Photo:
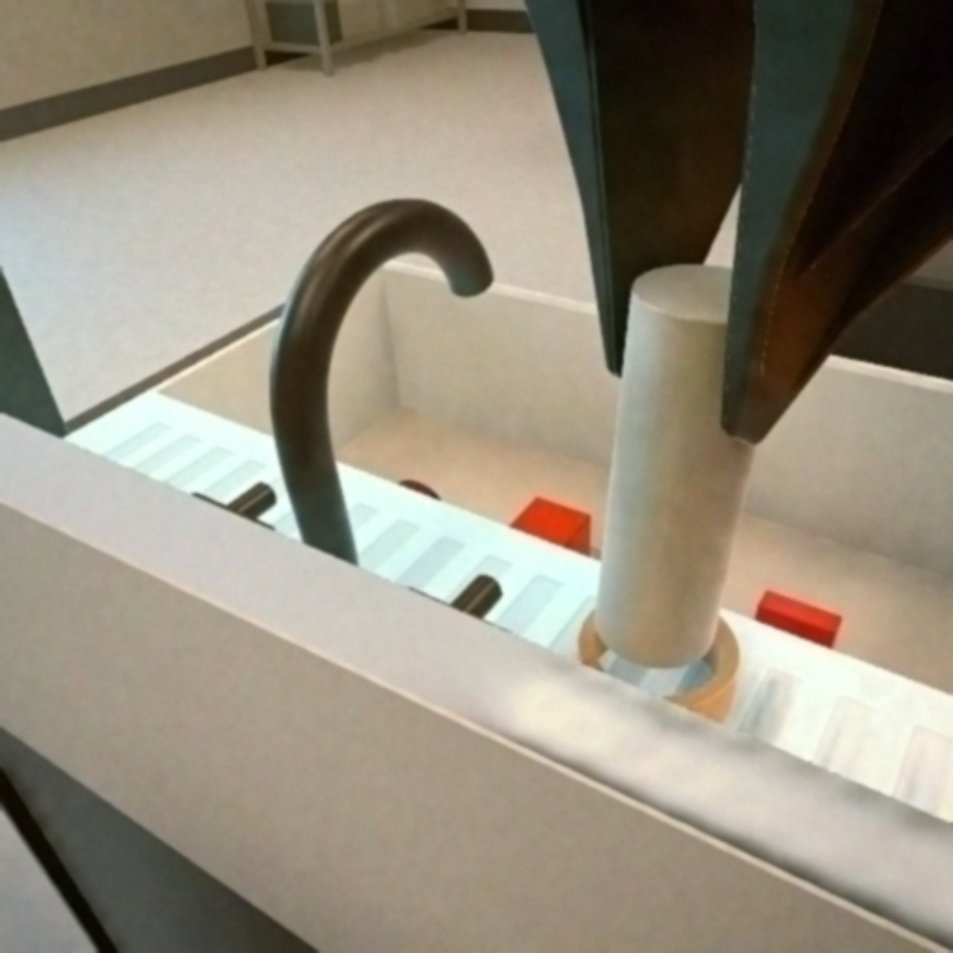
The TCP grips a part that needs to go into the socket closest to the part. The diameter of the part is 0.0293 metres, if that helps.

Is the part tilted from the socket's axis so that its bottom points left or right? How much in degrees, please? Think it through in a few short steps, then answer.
Bottom at [653, 626]
50 mm back along its center line: [681, 458]
If it were straight, that would be at [667, 462]
The difference has a component of 13.2 px right
At about 4.75 px/mm, that's 13.2 / 4.75 = 2.8 mm
Its top leans asin(2.8 / 50) = 3° that way, so its bottom points left
Answer: left, 3°

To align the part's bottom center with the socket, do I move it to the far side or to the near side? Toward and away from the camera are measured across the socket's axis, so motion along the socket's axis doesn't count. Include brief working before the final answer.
Bottom at [653, 626], socket at [657, 644]
Gap along the axis ≈ 7.4 mm
Pushed straight in, it lands at [651, 646]
Its miss has a component of 3.2 px to the near side
Scale that way ≈ 2.91 px/mm
Offset = 3.2 / 2.91 = 1.1 mm
Answer: far side

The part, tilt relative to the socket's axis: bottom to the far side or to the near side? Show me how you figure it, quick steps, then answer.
If it were straight, the part would be seen about 44° from end-on
It's seen about 47° from end-on
Its top leans 47 - 44 = 3° to the far side, so its bottom points to the near side
Answer: near side

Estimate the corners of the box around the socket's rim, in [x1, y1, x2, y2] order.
[593, 599, 723, 695]

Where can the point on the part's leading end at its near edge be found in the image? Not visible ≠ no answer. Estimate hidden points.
[649, 669]
